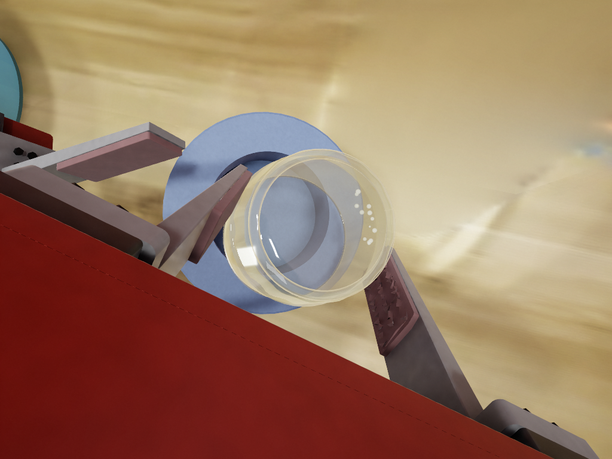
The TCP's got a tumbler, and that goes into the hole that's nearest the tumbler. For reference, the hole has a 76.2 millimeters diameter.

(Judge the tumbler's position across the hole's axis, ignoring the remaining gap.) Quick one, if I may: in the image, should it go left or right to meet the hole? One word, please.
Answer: left
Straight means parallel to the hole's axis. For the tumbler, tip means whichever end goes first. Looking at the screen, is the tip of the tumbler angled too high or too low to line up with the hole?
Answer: Too low
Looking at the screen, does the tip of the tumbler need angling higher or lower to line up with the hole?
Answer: Higher
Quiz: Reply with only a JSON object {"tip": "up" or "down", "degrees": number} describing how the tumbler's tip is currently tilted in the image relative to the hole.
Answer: {"tip": "down", "degrees": 5}
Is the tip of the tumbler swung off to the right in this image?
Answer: Yes.
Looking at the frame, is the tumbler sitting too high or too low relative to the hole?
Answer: Too low
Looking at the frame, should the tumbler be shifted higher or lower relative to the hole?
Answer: Higher
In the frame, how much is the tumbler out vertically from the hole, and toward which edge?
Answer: 14.1 mm, toward the bottom edge
